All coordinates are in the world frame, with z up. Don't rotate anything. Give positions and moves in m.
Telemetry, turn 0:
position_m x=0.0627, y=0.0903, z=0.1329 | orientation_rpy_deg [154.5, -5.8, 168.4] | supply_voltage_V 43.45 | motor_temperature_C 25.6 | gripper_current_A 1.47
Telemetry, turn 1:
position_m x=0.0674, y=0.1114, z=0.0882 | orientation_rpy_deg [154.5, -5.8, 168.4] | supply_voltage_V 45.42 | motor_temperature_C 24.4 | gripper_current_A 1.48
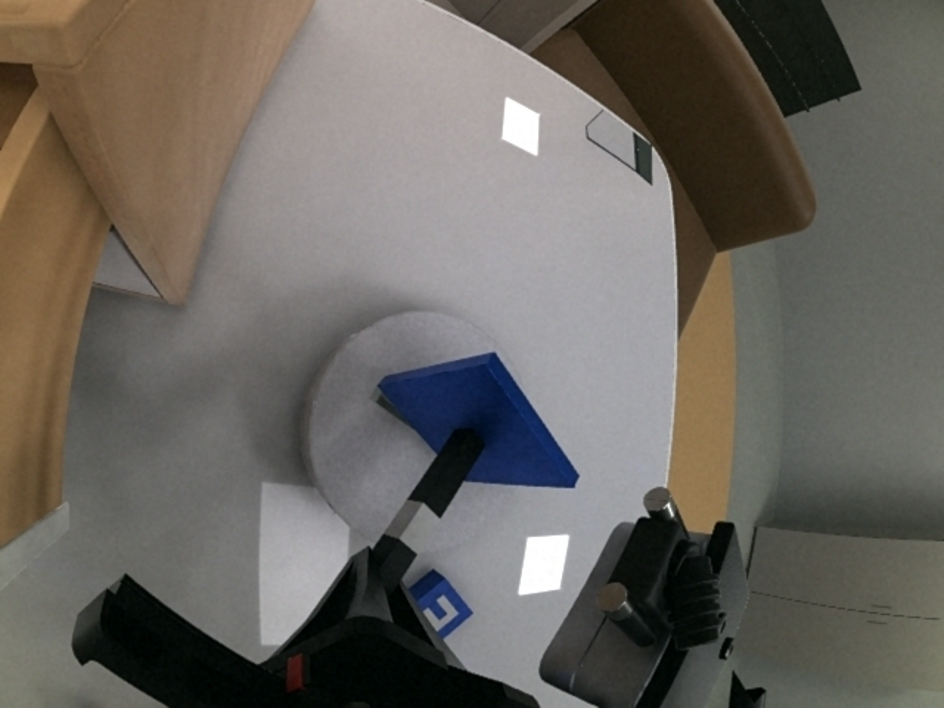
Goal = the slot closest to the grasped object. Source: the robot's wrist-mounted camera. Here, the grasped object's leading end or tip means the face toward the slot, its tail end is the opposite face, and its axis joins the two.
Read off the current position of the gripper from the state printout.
x=0.0674, y=0.1114, z=0.0882

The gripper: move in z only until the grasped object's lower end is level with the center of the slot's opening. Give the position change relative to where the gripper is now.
x=0.0000, y=0.0000, z=-0.0069

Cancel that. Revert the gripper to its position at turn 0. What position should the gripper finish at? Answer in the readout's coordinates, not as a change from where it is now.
x=0.0627, y=0.0903, z=0.1329
